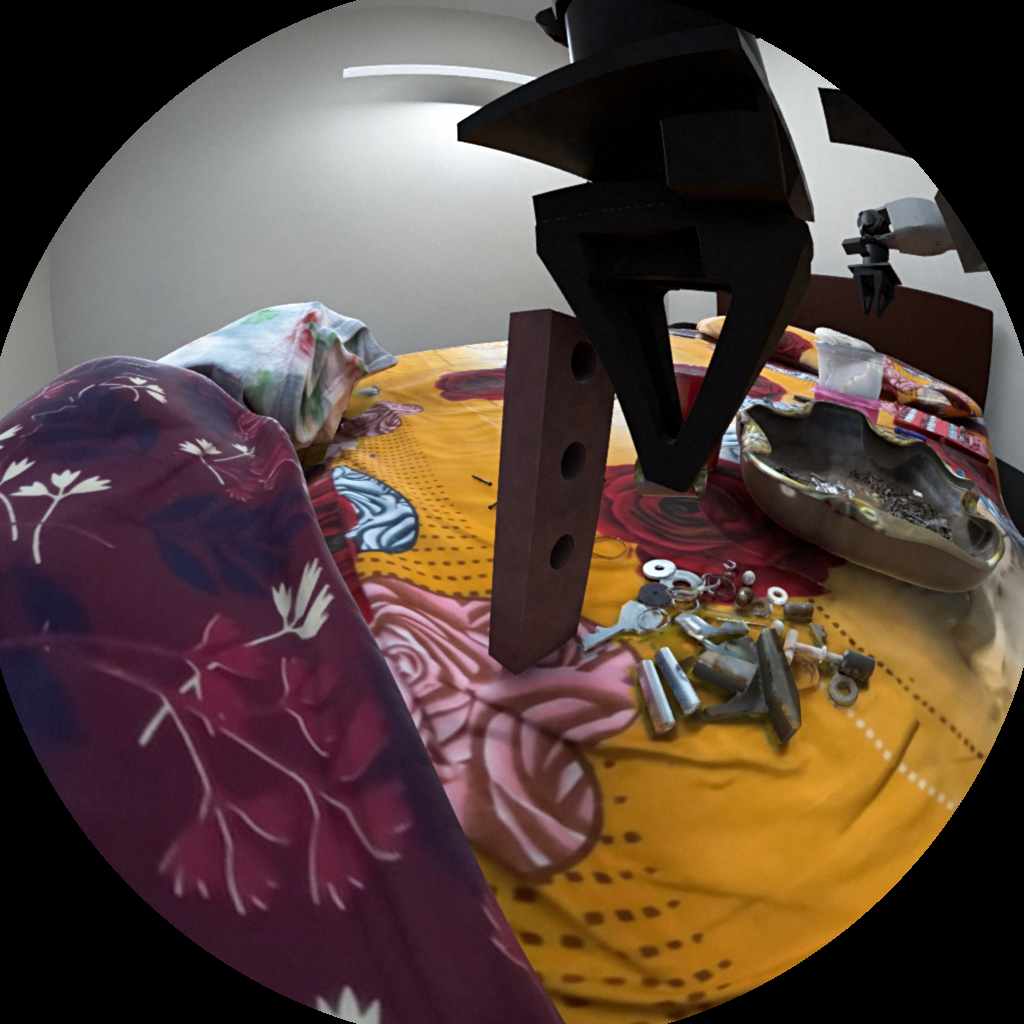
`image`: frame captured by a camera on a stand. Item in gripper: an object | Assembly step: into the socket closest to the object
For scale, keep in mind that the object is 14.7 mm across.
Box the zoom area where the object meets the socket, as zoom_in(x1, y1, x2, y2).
zoom_in(530, 390, 660, 520)
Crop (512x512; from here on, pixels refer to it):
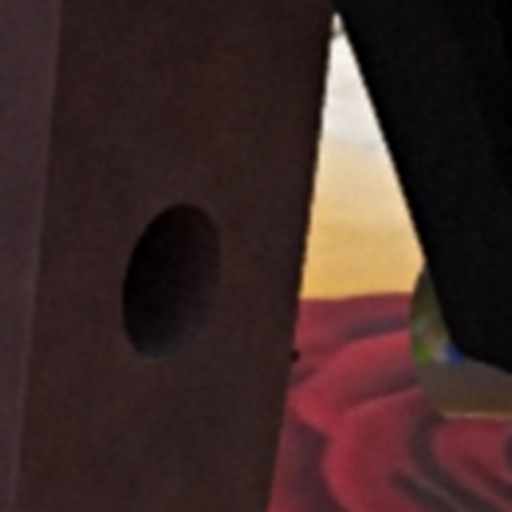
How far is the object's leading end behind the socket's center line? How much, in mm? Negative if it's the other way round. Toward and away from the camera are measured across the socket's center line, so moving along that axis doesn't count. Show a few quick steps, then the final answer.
Leading end at [452, 330], socket at [173, 283]
Gap along the axis ≈ 30.2 mm
Pushed straight in, it lands at [175, 256]
Its miss has a component of 4.3 px toward the viewer
Scale that way ≈ 5.89 px/mm
Offset = 4.3 / 5.89 = 0.7 mm
Final answer: -0.7
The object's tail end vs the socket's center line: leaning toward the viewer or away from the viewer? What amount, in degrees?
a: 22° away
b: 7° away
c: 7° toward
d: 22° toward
c
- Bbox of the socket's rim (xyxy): [121, 203, 220, 362]
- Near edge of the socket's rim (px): [125, 271]
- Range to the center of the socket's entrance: 14.3 cm
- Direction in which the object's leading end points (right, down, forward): [-0.64, -0.05, 0.76]
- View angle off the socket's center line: 55°
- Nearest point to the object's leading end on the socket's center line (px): [447, 360]
